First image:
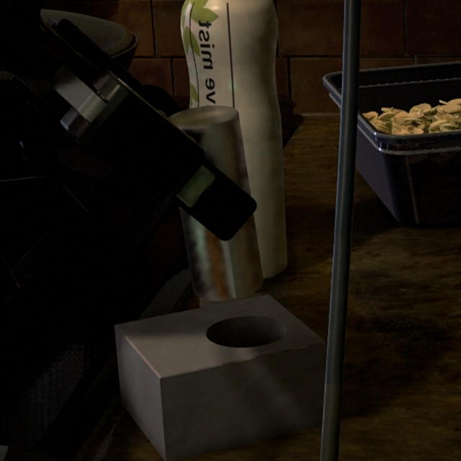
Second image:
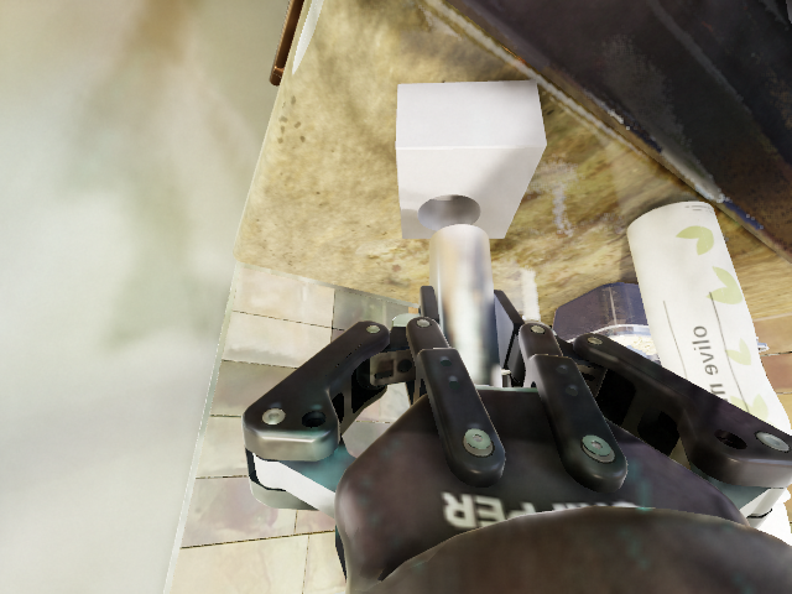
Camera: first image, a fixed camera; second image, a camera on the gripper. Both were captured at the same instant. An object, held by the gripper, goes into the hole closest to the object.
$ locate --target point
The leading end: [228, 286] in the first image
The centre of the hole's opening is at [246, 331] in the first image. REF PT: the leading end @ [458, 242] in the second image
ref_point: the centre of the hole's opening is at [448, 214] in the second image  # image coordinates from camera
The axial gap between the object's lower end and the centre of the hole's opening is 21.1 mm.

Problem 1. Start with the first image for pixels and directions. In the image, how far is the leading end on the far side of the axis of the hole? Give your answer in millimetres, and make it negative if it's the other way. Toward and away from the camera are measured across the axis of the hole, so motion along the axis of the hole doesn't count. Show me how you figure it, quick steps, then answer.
The first image: leading end at [228, 286], hole at [246, 331]
The second image: leading end at [458, 242], hole at [448, 214]
Let g be the gap along the axis, d the offset away from the first image's camera, and s the offset to the right in the first image
s ≈ -6.6 mm
In the first image it looks 20.2 mm out along the axis: 0.92 g + 0.39 d = 20.2
In the second image it looks 4.8 mm across the axis (right is positive): 0.89 d - 0.45 s = 4.8
Solving: g = 21.1 mm, d = 2.1 mm
Answer: 2.1
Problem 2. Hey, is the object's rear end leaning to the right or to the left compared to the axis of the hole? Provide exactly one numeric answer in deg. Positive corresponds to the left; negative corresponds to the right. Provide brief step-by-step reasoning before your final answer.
Leading end at [228, 286]
50 mm back along its center line: [213, 180]
If it were straight, that would be at [221, 178]
The difference has a component of 8.7 px to the left
At about 2.33 px/mm, that's 8.7 / 2.33 = 3.7 mm
Its rear end leans asin(3.7 / 50) = 4° that way, so its leading end points to the right
Answer: 4
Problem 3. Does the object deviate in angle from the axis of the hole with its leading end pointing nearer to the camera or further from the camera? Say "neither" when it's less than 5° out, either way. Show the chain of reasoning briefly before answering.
Leading end at [228, 286]
50 mm back along its center line: [213, 180]
If it were straight, that would be at [221, 178]
The difference has a component of 1.4 px nearer to the camera
At about 0.67 px/mm, that's 1.4 / 0.67 = 2.1 mm
Its rear end leans asin(2.1 / 50) = 2° that way, so its leading end points further from the camera
Answer: neither
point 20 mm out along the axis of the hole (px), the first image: [243, 289]
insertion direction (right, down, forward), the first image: [0.06, 0.95, 0.32]
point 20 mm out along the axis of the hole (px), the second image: [449, 245]
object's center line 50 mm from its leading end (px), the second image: [462, 330]
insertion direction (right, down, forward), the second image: [0.03, -0.93, 0.36]
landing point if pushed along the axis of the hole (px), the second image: [457, 208]
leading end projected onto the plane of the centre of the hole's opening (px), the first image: [231, 330]
